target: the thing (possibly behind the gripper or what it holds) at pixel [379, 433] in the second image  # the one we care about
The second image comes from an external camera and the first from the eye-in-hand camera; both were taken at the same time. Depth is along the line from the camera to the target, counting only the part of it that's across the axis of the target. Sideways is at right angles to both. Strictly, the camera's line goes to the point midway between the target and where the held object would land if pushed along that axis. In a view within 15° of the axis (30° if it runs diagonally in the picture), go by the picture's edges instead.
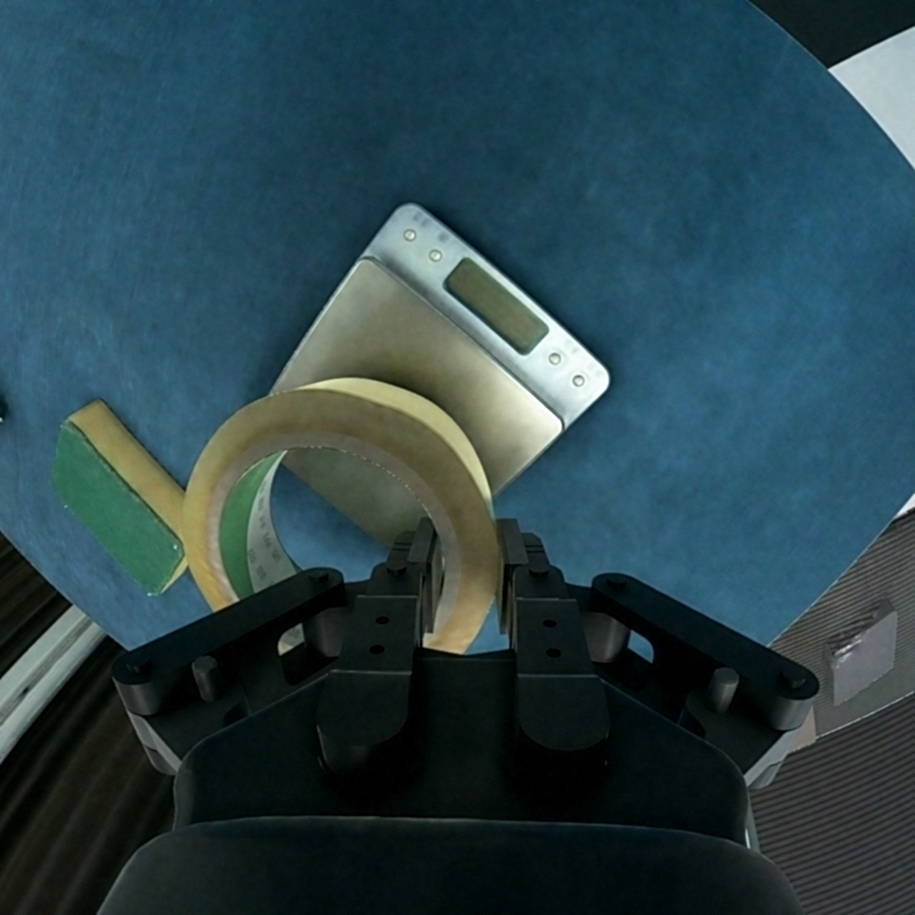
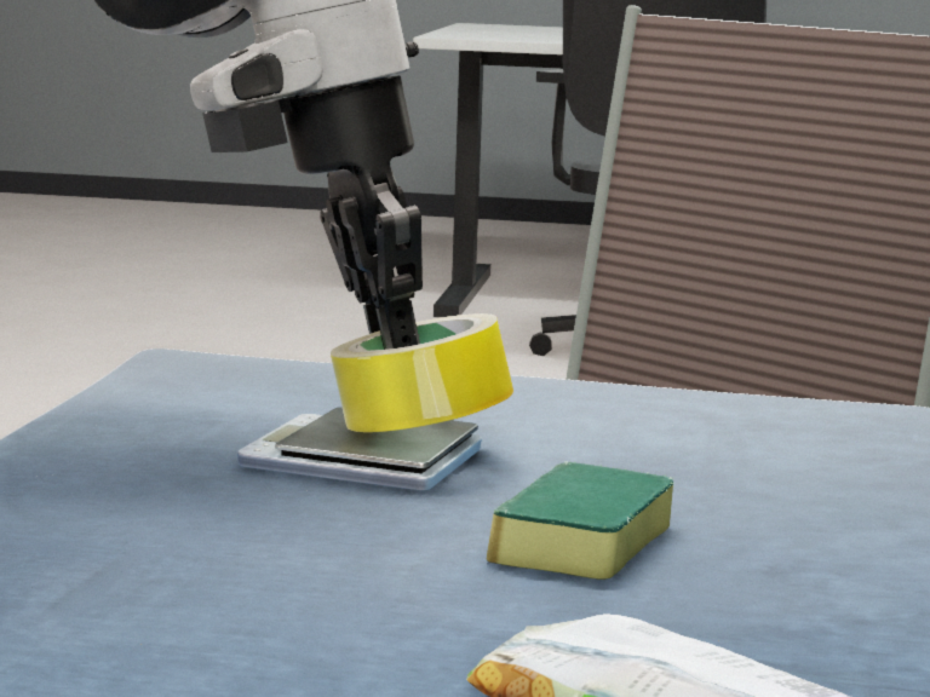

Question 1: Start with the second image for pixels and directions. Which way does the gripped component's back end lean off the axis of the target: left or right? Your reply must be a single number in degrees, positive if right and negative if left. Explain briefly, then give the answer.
Leading end at x=430, y=407
30 mm back along its center line: x=420, y=360
If it were straight, that would be at x=432, y=360
The difference has a component of 11.4 px left
At about 1.65 px/mm, that's 11.4 / 1.65 = 6.9 mm
Its back end leans asin(6.9 / 30) = 13° that way, so its leading end points right
Final answer: -13
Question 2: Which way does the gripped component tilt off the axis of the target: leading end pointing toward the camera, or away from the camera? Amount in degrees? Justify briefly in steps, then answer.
If it were straight, the gripped component would be seen about 75° from end-on
It's seen about 79° from end-on
Its back end leans 79 - 75 = 4° away from the camera, so its leading end points toward the camera
Final answer: 4° toward
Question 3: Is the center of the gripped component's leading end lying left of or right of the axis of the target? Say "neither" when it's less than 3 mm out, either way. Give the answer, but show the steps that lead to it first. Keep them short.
Leading end at x=430, y=407, target at x=379, y=433
Gap along the axis ≈ 17.0 mm
Pushed straight on, it lands at x=430, y=434
Its miss has a component of 50.9 px right
Scale that way ≈ 1.64 px/mm
Offset = 50.9 / 1.64 = 31.0 mm
Final answer: Right
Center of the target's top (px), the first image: x=390, y=430
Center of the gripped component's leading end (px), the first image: x=356, y=513
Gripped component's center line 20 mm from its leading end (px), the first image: x=344, y=532
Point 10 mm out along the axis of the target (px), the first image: x=382, y=439
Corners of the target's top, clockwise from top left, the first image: x=363, y=249, x=571, y=427, x=415, y=572, x=244, y=434
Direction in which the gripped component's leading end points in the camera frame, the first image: [0.02, -0.23, 0.97]
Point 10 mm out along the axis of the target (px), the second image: x=379, y=417
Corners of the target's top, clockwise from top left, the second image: x=271, y=444, x=336, y=405, x=480, y=423, x=426, y=464
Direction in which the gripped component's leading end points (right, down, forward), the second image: [0.20, 0.97, 0.16]
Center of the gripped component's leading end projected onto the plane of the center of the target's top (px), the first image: x=370, y=492
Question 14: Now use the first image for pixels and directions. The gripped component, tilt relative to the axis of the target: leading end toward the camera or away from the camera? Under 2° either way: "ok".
Away
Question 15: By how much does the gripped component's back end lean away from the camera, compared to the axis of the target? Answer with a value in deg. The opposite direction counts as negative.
-14
